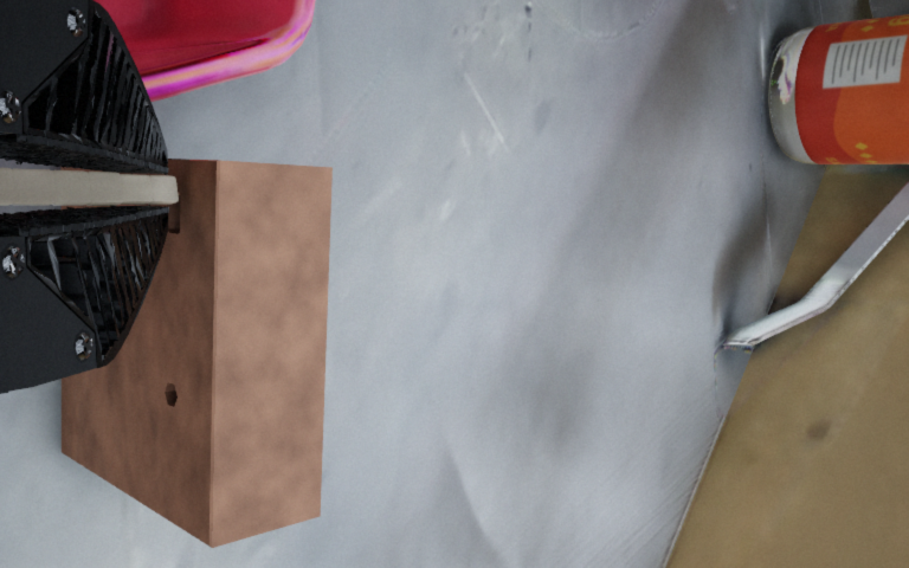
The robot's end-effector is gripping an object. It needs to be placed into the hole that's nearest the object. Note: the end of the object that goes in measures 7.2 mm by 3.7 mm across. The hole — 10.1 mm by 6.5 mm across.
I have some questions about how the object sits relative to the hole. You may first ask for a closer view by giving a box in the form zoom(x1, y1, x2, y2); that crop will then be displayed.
zoom(50, 90, 240, 280)
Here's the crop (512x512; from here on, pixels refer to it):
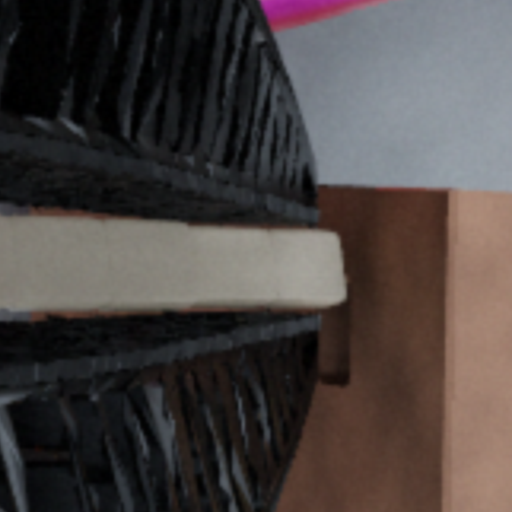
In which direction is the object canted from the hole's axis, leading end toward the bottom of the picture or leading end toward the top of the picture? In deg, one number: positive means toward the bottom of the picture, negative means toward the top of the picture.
-1
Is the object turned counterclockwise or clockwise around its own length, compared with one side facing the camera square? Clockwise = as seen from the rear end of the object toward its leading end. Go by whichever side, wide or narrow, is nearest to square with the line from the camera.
counterclockwise
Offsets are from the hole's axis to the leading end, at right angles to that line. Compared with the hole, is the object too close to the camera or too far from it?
Too close
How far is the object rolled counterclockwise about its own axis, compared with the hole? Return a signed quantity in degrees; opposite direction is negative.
+14
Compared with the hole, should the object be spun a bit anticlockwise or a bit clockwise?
clockwise
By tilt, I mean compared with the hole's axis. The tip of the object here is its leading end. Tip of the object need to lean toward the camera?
Yes
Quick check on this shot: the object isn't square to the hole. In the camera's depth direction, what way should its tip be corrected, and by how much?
Toward the camera, 4°
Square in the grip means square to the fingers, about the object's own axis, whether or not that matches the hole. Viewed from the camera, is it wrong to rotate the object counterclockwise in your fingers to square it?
Yes
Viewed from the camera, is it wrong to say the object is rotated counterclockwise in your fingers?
No
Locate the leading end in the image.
(334, 270)
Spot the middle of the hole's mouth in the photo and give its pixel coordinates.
(333, 329)
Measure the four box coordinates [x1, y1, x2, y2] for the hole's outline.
[315, 272, 351, 386]
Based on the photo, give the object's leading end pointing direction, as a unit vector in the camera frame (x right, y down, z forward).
[0.65, -0.06, 0.76]
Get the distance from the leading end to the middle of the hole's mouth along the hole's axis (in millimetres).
1 mm
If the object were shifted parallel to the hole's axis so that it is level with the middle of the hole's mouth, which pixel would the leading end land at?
(347, 270)
